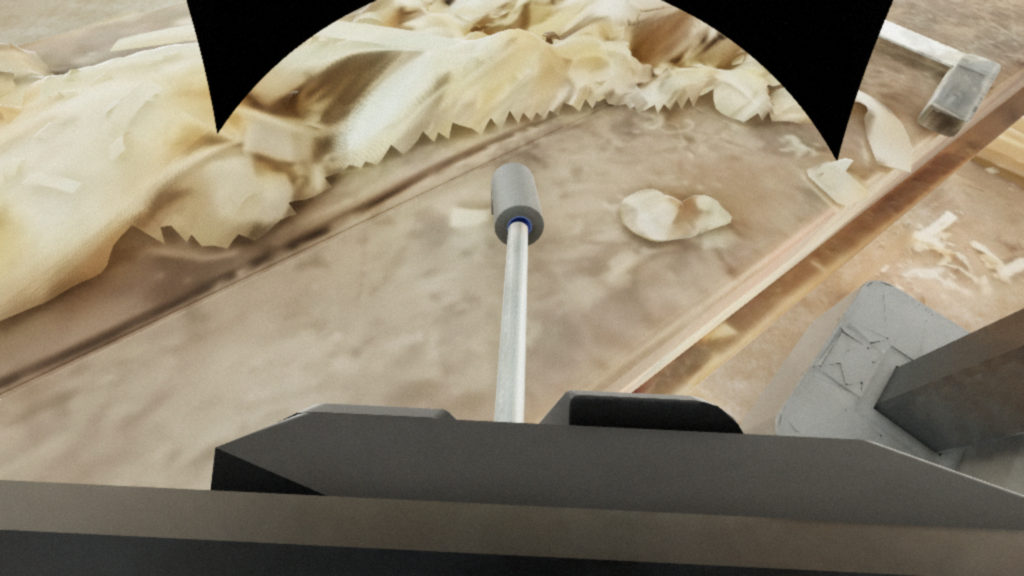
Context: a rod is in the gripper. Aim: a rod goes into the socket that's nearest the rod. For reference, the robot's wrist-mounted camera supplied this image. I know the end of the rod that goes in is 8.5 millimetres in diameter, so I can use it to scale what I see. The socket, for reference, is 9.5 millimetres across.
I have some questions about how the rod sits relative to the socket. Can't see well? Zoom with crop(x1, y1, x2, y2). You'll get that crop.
crop(460, 180, 560, 280)
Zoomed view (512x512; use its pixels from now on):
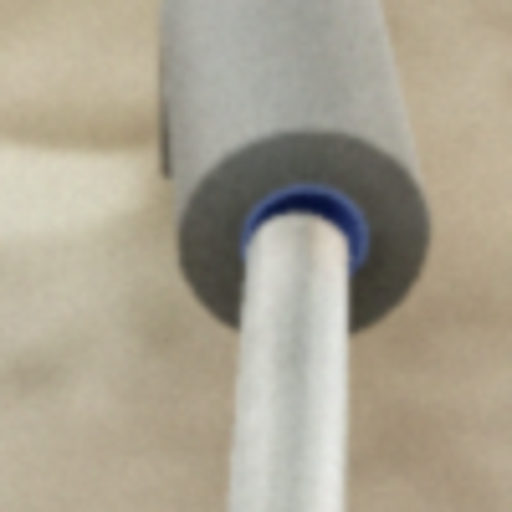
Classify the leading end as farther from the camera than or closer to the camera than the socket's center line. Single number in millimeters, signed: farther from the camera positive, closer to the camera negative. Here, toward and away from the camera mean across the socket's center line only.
-0.5
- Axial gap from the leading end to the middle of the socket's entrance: 1.7 mm
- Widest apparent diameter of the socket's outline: 114 px
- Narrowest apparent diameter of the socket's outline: 98 px
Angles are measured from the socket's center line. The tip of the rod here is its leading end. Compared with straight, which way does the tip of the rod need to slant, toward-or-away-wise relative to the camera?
Away from the camera
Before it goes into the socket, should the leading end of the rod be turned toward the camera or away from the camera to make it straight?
away
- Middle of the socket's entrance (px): (304,242)
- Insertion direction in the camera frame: [-0.07, -0.64, 0.77]
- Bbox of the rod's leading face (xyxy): [247, 207, 349, 291]
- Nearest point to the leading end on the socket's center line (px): (306,253)
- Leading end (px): (298,250)
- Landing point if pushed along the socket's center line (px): (296,238)
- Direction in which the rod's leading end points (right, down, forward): [0.04, -0.68, 0.73]
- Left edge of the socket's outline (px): (247,251)
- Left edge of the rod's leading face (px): (247,254)
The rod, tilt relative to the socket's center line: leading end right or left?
Right
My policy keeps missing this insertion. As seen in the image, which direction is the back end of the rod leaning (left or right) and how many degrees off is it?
Left, 7 degrees
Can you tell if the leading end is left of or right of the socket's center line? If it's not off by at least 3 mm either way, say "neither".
neither
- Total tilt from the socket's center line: 7°
